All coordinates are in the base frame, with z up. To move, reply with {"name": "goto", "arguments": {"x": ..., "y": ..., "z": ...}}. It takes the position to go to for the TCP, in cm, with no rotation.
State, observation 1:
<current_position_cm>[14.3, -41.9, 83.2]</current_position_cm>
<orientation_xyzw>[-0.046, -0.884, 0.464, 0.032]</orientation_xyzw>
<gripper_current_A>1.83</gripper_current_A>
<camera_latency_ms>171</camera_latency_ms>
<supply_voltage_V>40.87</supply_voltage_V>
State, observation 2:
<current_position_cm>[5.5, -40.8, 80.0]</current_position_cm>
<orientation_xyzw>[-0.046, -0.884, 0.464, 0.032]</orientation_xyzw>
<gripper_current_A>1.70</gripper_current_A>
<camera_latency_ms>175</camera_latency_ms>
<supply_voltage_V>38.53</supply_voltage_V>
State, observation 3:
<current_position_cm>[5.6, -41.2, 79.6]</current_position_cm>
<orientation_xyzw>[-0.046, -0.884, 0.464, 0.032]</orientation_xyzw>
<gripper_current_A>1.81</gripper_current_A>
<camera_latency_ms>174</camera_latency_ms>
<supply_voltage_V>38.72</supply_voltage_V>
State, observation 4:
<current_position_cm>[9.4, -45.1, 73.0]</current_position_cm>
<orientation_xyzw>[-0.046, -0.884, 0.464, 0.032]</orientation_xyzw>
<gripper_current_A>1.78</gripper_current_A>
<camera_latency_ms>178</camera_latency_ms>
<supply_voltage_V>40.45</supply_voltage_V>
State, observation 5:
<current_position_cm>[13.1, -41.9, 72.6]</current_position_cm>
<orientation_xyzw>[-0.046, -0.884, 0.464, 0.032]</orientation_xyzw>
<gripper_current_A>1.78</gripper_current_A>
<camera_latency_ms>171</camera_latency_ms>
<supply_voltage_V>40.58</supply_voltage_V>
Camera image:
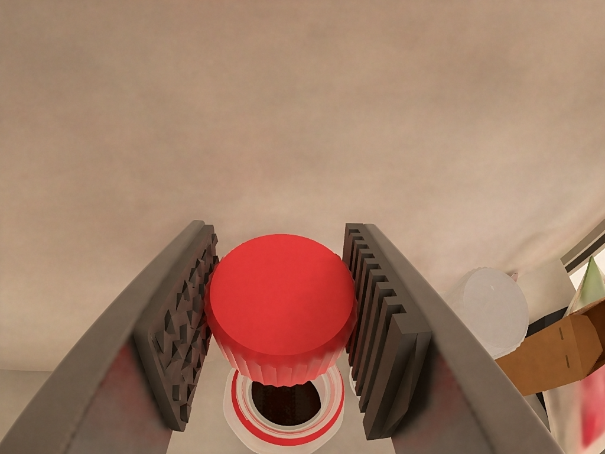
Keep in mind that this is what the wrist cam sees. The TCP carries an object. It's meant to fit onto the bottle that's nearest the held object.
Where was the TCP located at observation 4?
[9.4, -45.1, 73.0]
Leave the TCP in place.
{"name": "goto", "arguments": {"x": 13.1, "y": -41.9, "z": 72.6}}
